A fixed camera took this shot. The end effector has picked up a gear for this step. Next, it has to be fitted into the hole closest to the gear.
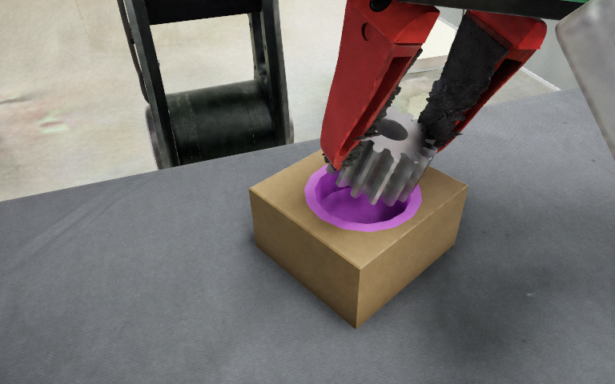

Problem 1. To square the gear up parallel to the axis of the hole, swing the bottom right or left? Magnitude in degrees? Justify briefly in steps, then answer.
Bottom at (368, 172)
20 mm back along its center line: (385, 138)
If it were straight, that would be at (371, 134)
The difference has a component of 14.8 px right
At about 2.39 px/mm, that's 14.8 / 2.39 = 6.2 mm
Its upper end leans asin(6.2 / 20) = 18° that way, so its bottom points left
So: 18° right

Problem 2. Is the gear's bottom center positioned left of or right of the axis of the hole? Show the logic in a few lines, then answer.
Bottom at (368, 172), hole at (362, 191)
Gap along the axis ≈ 10.0 mm
Pushed straight in, it lands at (367, 190)
Its miss has a component of 4.5 px right
Scale that way ≈ 2.18 px/mm
Offset = 4.5 / 2.18 = 2.1 mm
So: Right
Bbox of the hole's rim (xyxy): [315, 164, 411, 223]
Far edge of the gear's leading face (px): (370, 146)
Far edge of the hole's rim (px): (364, 163)
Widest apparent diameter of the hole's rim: 96 px
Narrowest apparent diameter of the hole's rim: 59 px
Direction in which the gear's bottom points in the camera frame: [-0.29, 0.71, 0.64]
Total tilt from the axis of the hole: 18°
